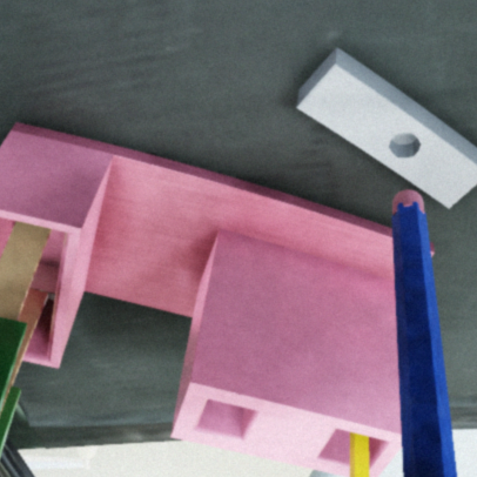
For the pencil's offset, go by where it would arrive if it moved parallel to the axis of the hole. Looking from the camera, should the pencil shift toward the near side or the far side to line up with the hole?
Near side
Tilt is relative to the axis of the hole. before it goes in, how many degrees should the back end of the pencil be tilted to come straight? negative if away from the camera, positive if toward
-9.6°
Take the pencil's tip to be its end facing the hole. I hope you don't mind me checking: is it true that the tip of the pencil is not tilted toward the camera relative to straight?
Yes
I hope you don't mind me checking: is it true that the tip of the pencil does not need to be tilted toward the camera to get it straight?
No
